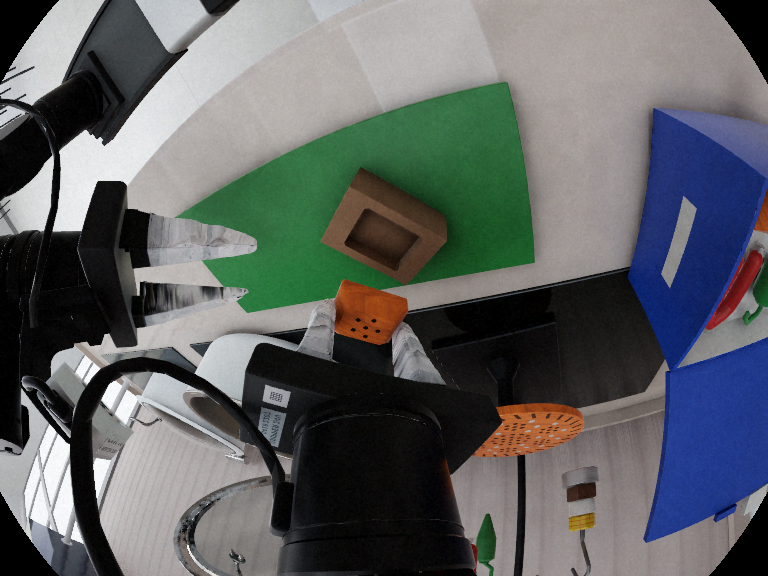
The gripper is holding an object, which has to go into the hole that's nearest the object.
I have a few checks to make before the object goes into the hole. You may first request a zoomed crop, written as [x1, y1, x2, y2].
[300, 150, 530, 380]
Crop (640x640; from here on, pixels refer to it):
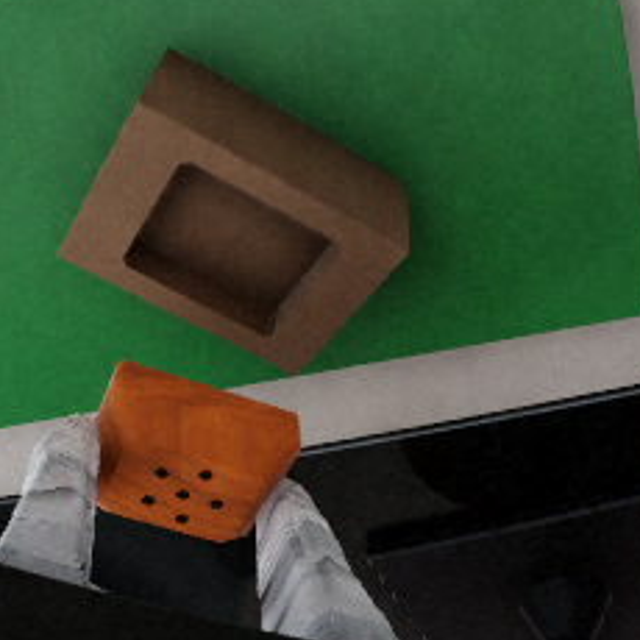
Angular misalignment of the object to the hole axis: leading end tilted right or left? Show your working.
Leading end at [186, 436]
10 mm back along its center line: [184, 466]
If it were straight, that would be at [178, 468]
The difference has a component of 5.2 px right
At about 4.37 px/mm, that's 5.2 / 4.37 = 1.2 mm
Its tail end leans asin(1.2 / 10) = 7° that way, so its leading end points left
So: left
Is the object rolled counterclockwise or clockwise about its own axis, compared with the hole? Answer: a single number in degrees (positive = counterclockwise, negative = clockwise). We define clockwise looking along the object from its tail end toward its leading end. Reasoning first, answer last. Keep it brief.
Across its leading end, its midline runs from [99, 410] to [269, 461]
Matched to the hole, that would run from [103, 402] to [264, 468]
So it's rolled about 7° counterclockwise
So: 7
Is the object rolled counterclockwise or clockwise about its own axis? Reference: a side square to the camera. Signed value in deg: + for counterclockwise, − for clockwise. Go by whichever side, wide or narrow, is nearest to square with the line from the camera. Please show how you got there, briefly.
Across its leading end, its midline runs from [99, 410] to [269, 461]
Square to the camera, that would run from [96, 430] to [276, 442]
So it's rolled about 17° clockwise
So: -17
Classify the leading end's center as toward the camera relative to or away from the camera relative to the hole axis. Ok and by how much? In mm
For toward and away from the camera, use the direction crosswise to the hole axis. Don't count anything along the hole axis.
away, 26.4 mm
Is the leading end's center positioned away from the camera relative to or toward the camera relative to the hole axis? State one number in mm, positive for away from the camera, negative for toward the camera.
26.4
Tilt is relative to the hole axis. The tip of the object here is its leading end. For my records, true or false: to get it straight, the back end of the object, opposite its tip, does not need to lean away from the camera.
False
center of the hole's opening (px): [229, 255]
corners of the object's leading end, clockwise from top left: [121, 354], [300, 410], [242, 506], [80, 460]
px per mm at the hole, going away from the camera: 3.2
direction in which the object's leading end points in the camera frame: [0.00, -0.63, 0.78]
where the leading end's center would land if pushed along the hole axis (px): [212, 332]
